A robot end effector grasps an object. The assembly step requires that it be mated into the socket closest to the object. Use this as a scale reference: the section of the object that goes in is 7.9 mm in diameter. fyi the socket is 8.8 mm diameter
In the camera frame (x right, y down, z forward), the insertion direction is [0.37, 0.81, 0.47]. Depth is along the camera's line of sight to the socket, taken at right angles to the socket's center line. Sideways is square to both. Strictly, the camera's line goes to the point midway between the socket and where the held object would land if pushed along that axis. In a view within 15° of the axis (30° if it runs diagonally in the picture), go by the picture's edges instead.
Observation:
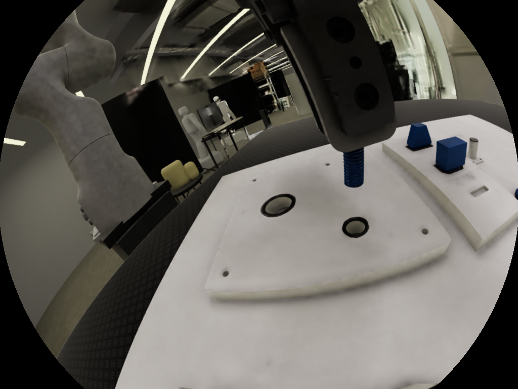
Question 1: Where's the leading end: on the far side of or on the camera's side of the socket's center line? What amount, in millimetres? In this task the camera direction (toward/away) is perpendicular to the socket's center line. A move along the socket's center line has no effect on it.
3.5 mm to the far side
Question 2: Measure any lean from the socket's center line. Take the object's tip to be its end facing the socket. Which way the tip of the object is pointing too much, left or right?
It points too much to the left.
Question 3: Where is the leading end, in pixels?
(353, 182)
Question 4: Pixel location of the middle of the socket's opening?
(355, 226)
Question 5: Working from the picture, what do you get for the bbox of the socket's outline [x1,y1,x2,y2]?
[345, 219, 365, 234]
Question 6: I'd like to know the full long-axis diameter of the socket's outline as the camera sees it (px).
19
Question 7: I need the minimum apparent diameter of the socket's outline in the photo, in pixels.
14
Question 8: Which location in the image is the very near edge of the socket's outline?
(355, 234)
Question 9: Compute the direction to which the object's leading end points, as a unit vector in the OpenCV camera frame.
[0.26, 0.82, 0.51]
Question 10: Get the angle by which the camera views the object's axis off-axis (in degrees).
59
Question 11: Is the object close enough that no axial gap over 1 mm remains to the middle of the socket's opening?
no
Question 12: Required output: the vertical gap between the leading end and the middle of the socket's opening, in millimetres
20.7
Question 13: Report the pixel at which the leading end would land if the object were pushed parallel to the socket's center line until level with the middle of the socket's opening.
(356, 221)
